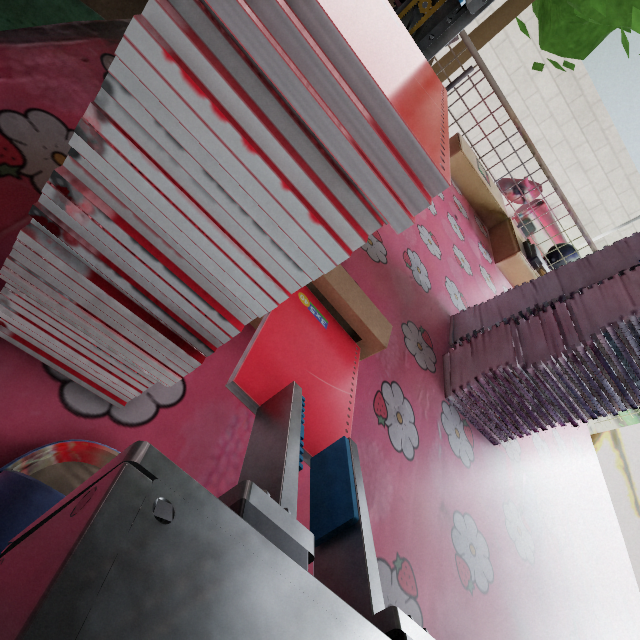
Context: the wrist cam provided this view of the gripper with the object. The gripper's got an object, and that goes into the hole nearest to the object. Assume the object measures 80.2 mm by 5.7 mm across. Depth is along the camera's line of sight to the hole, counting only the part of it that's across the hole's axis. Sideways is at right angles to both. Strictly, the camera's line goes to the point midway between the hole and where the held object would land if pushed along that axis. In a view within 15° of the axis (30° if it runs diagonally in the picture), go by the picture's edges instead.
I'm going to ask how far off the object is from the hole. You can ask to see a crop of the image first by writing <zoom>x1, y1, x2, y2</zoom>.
<zoom>190, 200, 430, 440</zoom>
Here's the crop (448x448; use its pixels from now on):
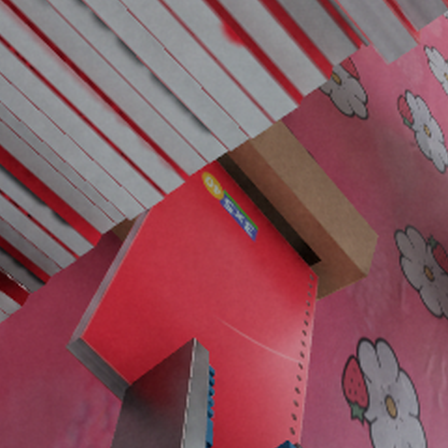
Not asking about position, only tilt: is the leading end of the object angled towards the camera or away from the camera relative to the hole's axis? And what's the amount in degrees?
Away, 9°
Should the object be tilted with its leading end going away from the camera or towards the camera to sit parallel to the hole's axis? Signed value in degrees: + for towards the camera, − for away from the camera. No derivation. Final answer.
9
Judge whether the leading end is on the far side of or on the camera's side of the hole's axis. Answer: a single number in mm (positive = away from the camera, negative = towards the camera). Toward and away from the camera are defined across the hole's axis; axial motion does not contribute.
5.1
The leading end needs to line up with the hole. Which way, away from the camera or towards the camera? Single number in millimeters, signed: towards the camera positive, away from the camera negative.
5.1
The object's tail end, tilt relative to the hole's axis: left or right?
Right
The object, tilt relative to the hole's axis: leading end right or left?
Left
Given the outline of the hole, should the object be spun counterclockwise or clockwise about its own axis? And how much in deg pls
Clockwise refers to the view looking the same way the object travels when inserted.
Counterclockwise, 1°
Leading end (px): (252, 210)
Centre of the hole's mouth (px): (248, 191)
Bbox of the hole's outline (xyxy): [169, 106, 321, 269]
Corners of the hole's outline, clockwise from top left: (169, 119), (185, 106), (321, 260), (304, 269)
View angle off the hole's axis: 36°
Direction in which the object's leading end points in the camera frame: [0.15, -0.48, 0.86]
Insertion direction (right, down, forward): [0.29, -0.56, 0.78]
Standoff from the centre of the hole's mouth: 3.2 mm
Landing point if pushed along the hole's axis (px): (254, 206)
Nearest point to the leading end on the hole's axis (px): (245, 196)
